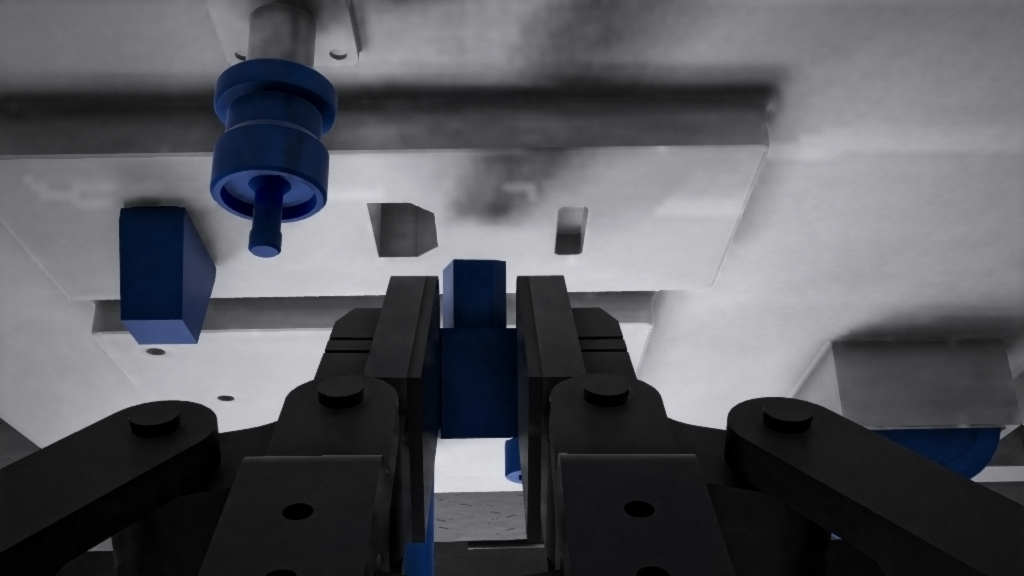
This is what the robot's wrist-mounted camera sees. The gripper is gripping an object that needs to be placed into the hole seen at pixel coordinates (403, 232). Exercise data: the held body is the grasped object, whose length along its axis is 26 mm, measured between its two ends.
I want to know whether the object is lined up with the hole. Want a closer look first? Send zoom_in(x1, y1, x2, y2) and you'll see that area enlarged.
zoom_in(320, 90, 720, 490)
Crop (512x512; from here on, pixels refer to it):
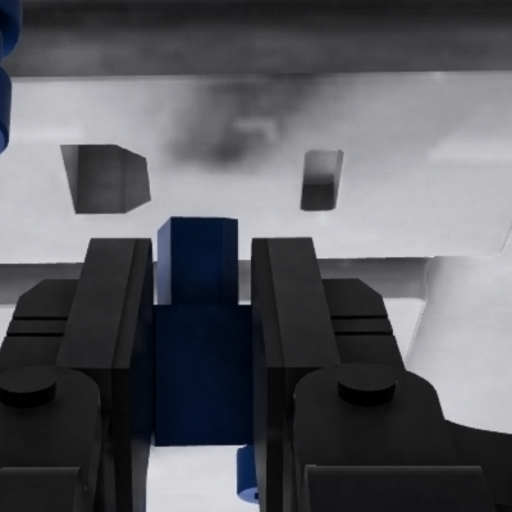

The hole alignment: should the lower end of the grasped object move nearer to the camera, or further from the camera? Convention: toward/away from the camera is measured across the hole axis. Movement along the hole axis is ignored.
Further

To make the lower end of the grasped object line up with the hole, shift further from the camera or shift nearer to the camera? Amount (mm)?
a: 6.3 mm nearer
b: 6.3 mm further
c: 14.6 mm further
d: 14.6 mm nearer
b
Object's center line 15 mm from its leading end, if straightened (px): (197, 341)
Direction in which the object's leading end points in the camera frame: [-0.01, -1.00, 0.08]

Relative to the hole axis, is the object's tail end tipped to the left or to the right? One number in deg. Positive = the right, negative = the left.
1

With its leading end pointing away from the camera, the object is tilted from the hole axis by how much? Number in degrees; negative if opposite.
-20

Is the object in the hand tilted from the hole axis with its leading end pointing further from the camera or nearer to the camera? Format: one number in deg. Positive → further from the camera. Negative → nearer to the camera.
-20
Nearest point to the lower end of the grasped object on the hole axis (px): (105, 246)
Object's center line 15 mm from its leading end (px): (197, 349)
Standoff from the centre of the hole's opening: 8.9 mm
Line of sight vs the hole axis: 62 deg

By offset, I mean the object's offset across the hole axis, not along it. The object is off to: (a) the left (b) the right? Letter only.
b

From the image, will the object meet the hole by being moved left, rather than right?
Yes
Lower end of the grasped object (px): (197, 224)
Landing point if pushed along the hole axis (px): (196, 159)
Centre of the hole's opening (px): (107, 182)
